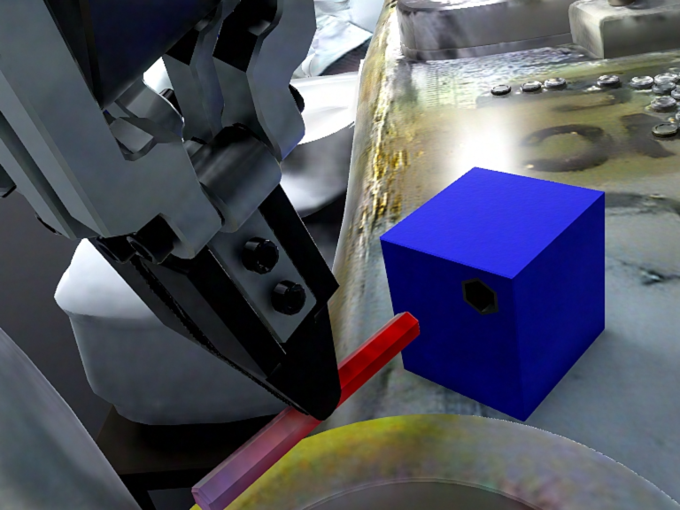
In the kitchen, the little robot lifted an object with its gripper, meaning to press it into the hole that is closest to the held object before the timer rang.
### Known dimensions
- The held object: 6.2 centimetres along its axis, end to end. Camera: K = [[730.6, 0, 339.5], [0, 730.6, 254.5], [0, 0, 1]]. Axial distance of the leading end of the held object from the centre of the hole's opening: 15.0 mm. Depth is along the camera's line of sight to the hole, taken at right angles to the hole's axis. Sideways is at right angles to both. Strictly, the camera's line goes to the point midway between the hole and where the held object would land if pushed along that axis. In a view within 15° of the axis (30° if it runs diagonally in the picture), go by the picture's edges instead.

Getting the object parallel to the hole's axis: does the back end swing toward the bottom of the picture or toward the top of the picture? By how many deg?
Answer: 0°
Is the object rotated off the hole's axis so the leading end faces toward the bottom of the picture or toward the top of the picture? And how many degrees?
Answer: 0°
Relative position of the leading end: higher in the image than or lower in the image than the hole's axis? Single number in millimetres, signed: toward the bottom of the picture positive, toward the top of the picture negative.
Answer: -6.2
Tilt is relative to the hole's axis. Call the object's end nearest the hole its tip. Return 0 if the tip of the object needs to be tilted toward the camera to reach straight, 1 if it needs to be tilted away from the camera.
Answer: 0
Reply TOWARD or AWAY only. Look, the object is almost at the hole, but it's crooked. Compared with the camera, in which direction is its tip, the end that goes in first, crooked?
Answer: AWAY
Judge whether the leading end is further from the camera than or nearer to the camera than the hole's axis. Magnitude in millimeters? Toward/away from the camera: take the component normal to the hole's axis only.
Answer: 6.8 mm further
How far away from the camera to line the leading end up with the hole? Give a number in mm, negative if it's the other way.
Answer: -6.8
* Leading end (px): (410, 322)
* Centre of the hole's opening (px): (479, 296)
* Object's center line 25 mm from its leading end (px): (338, 384)
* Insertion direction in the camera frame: [0.67, -0.49, 0.56]
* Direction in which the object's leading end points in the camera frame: [0.66, -0.48, 0.58]
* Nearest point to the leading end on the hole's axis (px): (441, 331)
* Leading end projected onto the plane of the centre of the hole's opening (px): (448, 289)
